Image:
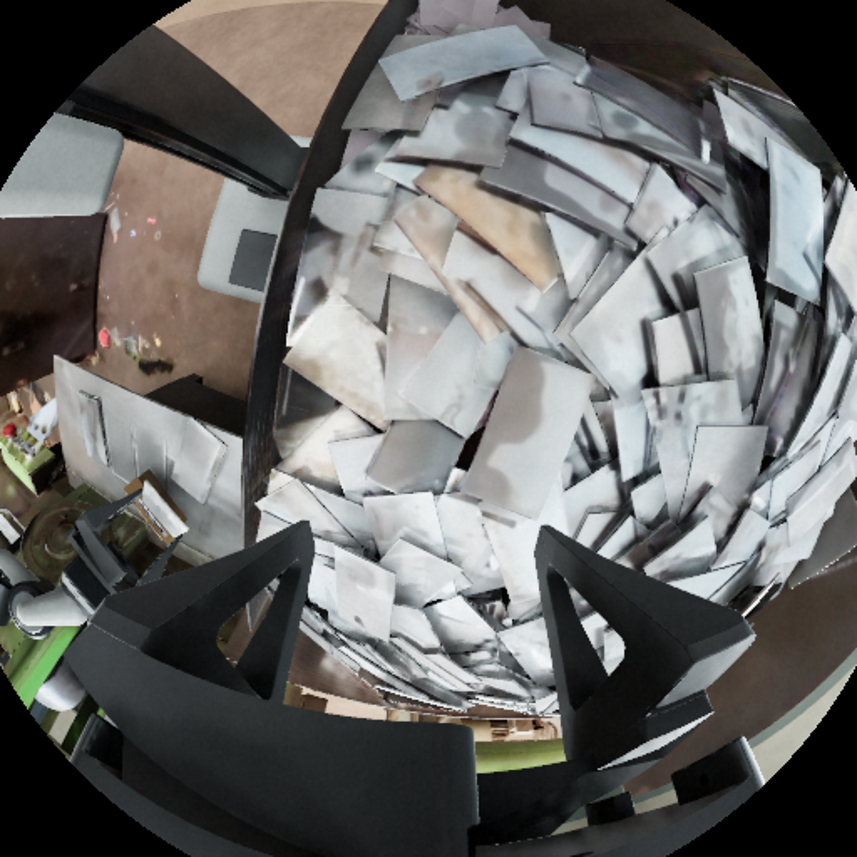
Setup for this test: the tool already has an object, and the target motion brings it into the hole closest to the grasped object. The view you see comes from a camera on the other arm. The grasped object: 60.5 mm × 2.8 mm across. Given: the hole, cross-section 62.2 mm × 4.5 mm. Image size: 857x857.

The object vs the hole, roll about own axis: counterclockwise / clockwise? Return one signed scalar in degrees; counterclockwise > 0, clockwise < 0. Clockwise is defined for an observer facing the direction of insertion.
2
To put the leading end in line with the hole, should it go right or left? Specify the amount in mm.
Can't tell exactly from this view: somewhere between 15.0 mm left and 4.0 mm left. A closer look or another angle would help.
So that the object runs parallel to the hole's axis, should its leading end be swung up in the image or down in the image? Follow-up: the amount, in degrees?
7° up
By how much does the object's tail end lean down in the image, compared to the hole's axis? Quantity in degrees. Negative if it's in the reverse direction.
-7
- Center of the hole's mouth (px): (149, 515)
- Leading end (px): (158, 518)
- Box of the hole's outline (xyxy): [134, 495, 165, 534]
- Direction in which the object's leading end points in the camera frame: [-0.74, 0.33, 0.58]
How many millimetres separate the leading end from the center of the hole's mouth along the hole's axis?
Can't tell exactly from nearly end-on: about 11 to 60 mm. A look from the side would help.
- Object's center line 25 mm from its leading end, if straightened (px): (160, 519)
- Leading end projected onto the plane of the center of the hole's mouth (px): (156, 518)
